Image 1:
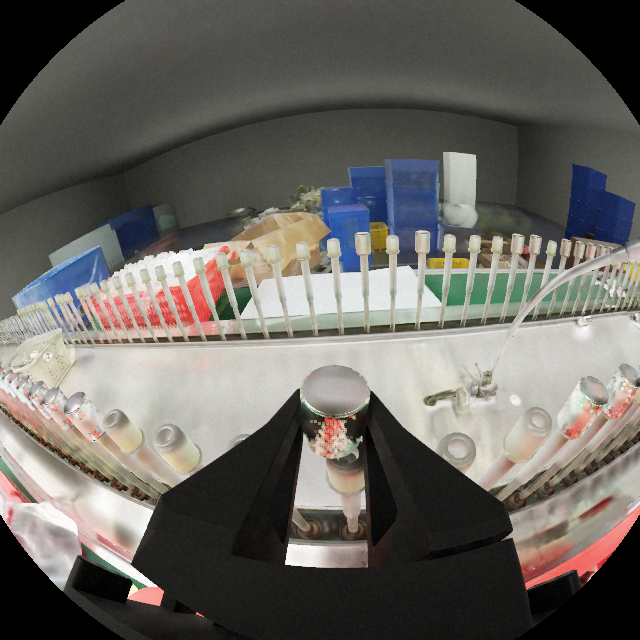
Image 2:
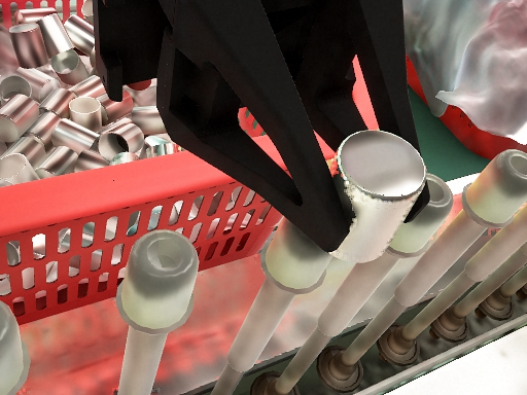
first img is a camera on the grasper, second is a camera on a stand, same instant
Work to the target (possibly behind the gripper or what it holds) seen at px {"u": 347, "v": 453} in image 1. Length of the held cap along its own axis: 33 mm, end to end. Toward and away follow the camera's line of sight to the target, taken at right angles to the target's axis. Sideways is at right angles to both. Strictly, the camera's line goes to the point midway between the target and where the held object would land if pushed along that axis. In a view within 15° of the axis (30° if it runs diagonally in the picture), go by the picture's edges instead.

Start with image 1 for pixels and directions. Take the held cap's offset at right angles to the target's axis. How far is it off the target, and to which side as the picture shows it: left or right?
5.3 mm to the left
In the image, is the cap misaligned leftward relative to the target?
Yes
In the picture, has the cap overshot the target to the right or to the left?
It has overshot to the left.
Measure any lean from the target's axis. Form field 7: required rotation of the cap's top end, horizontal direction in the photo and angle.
Left, 6°
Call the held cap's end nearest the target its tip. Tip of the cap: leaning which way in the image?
Left
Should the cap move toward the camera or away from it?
toward
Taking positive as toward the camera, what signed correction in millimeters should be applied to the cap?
+9.0 mm
